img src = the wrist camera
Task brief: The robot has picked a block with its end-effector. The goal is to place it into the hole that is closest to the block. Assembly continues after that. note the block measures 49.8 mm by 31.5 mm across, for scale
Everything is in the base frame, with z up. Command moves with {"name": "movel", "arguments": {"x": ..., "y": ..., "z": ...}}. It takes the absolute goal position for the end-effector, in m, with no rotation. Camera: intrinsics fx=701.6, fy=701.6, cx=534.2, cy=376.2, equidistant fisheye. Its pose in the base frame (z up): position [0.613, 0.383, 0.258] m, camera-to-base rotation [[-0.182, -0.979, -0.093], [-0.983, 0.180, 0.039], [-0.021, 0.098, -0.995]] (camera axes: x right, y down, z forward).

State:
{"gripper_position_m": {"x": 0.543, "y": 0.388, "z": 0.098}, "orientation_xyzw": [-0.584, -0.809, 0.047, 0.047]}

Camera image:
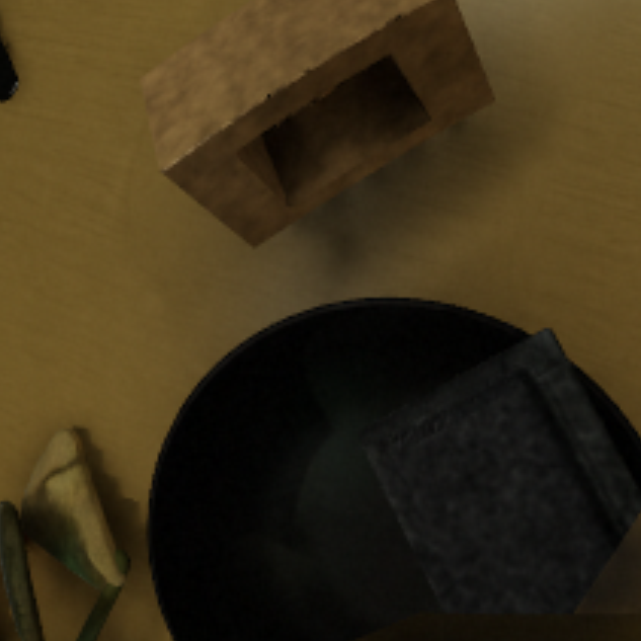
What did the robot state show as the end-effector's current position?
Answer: {"x": 0.543, "y": 0.388, "z": 0.098}

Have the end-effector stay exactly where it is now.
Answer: {"name": "movel", "arguments": {"x": 0.543, "y": 0.388, "z": 0.098}}
